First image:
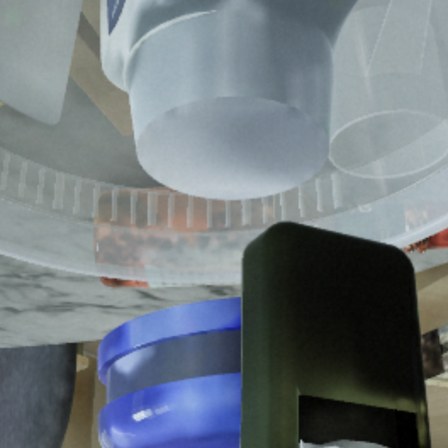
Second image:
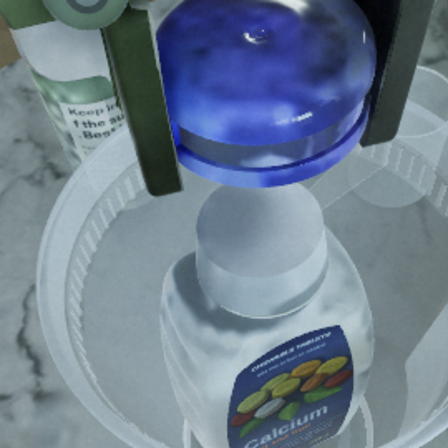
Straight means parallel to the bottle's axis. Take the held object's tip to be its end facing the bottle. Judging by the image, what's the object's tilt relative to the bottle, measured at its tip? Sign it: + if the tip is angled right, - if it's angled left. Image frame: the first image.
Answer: -2.8°
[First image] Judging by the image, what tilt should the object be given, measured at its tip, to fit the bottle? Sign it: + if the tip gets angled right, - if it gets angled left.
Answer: 2.8°
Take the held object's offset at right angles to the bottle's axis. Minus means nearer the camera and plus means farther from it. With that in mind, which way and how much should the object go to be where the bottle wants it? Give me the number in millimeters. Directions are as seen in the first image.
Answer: -3 mm
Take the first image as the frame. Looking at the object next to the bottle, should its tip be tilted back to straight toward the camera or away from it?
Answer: Its tip should be tilted back away from the camera.
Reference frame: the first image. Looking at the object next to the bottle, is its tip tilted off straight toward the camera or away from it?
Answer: Its tip is tilted off toward the camera.
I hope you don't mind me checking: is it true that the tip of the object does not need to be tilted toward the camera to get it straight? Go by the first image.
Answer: Yes
